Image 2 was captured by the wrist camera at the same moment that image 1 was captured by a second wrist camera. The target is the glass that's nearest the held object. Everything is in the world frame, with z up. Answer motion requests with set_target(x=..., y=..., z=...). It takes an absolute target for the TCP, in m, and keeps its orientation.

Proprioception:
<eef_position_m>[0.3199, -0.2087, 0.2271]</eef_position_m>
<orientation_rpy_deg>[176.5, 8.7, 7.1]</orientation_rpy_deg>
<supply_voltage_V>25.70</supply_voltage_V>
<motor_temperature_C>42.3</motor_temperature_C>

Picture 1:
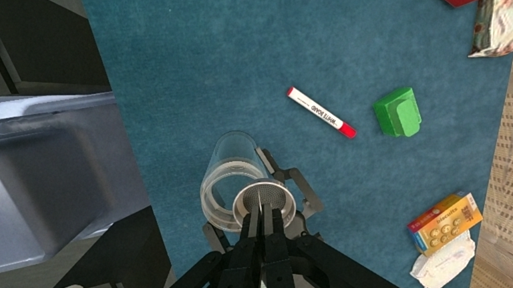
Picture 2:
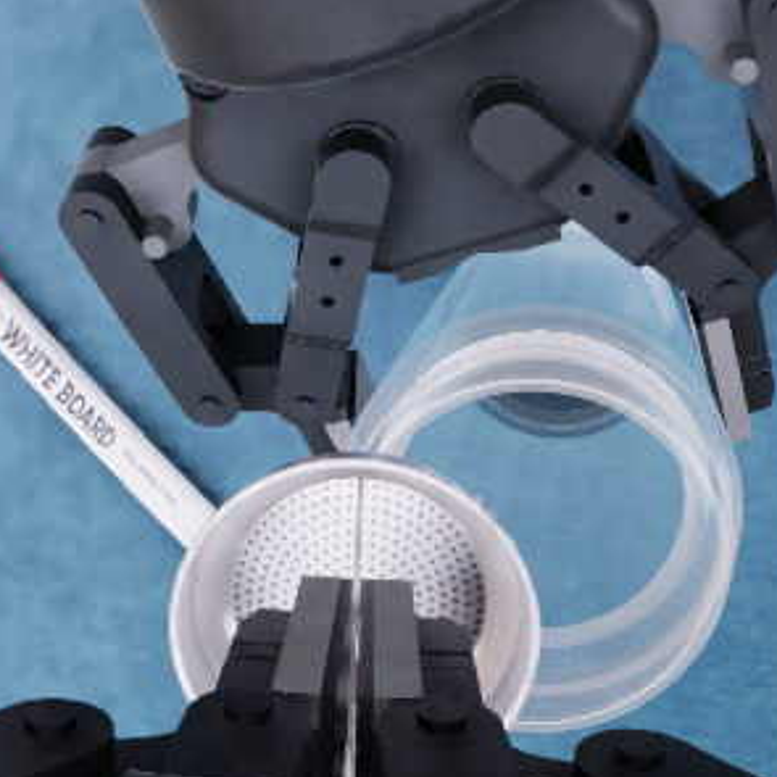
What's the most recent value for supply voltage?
25.70 V

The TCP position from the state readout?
[0.3199, -0.2087, 0.2271]
